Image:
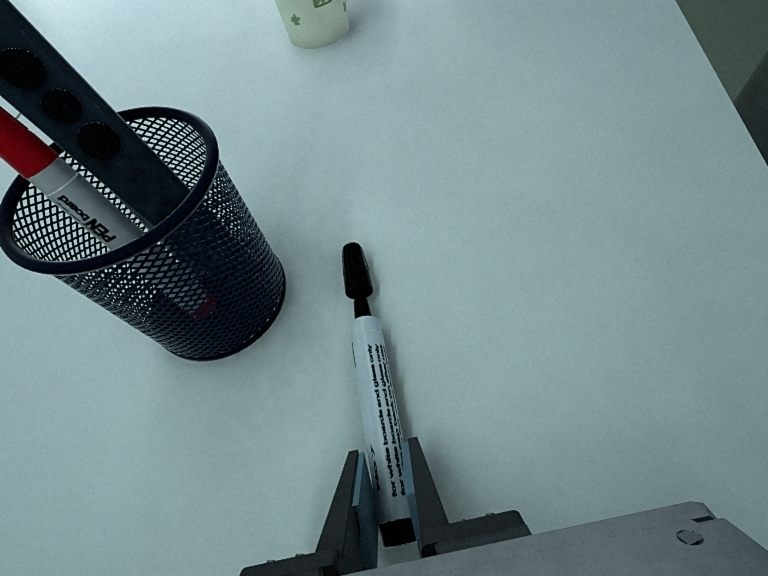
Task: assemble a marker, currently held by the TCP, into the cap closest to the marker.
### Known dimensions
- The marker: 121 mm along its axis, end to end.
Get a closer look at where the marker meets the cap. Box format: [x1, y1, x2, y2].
[320, 260, 420, 360]
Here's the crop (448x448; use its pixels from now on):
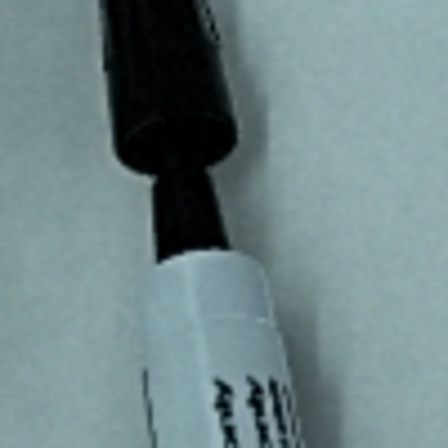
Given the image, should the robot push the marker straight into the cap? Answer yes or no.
Yes. It's lined up and straight, so guide it straight in.
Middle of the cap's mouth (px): [178, 145]
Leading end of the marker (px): [175, 145]
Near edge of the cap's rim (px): [172, 116]
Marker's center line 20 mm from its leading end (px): [199, 284]
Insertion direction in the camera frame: [-0.18, -0.83, 0.53]
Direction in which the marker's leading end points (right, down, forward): [-0.17, -0.82, 0.55]
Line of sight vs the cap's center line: 58°
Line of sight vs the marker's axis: 57°
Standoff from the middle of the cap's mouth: 0.9 mm
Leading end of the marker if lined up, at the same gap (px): [179, 151]
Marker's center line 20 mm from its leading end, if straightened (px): [200, 286]
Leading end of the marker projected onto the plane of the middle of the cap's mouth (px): [174, 139]
